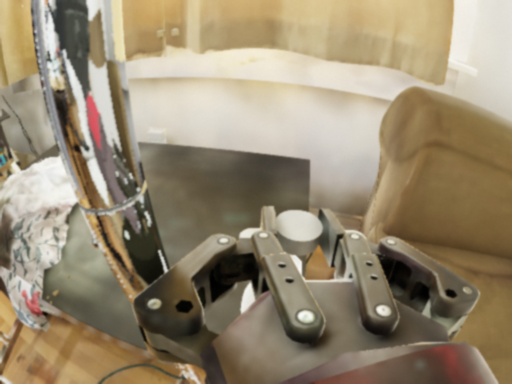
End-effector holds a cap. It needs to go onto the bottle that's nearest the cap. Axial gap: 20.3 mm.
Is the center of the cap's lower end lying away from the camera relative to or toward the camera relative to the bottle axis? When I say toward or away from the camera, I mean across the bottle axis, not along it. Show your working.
Lower end at (296, 238), bottle at (284, 264)
Gap along the axis ≈ 20.3 mm
Pushed straight on, it lands at (292, 258)
Its miss has a component of 7.2 px away from the camera
Scale that way ≈ 1.13 px/mm
Offset = 7.2 / 1.13 = 6.4 mm
=> away

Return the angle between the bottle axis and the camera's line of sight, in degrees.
38°

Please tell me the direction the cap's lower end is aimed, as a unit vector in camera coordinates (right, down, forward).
[-0.04, 0.84, 0.55]

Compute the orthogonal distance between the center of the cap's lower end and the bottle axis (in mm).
7.6 mm
